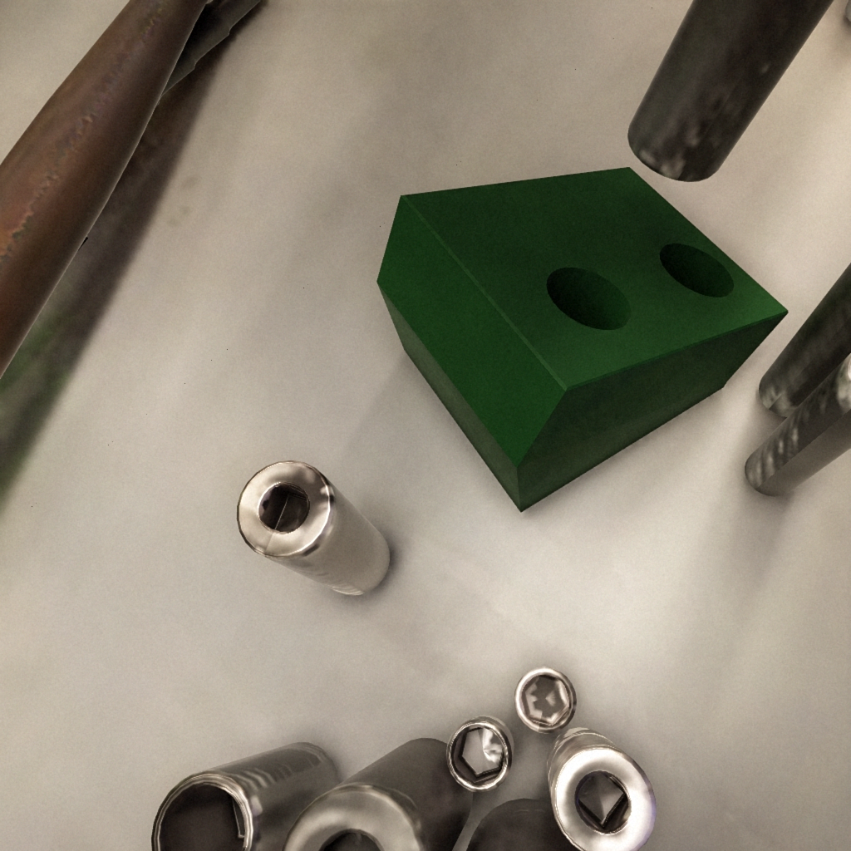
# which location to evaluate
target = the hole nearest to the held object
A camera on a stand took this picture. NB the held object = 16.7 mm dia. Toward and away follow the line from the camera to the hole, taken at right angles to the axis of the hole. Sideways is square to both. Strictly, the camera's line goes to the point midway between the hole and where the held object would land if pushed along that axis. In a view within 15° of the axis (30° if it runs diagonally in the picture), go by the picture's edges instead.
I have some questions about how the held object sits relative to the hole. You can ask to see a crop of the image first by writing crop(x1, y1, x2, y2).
crop(331, 0, 851, 520)
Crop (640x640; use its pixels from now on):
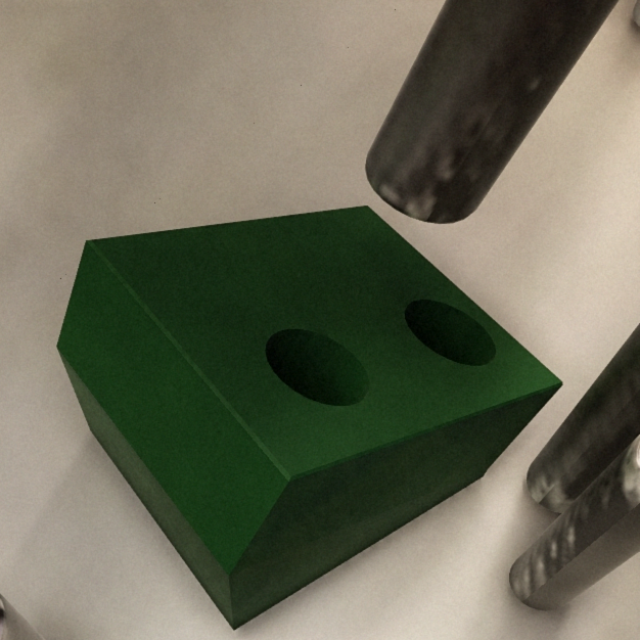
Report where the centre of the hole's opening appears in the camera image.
(317, 366)
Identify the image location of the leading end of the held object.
(419, 184)
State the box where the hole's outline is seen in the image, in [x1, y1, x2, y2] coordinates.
[265, 328, 369, 406]
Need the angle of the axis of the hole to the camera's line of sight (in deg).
57°
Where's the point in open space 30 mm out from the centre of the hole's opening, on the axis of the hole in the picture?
(411, 207)
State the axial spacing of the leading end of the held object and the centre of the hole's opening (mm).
33 mm
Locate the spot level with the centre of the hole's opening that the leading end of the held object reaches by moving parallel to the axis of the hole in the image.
(314, 364)
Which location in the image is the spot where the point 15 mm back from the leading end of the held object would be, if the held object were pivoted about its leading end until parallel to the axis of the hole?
(482, 76)
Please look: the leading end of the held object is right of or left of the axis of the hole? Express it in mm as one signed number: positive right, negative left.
-1
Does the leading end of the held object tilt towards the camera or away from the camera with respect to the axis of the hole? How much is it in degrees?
Away, 11°
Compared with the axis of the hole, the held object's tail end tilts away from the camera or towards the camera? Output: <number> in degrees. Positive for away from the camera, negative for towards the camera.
-11
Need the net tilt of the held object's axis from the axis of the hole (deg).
11°
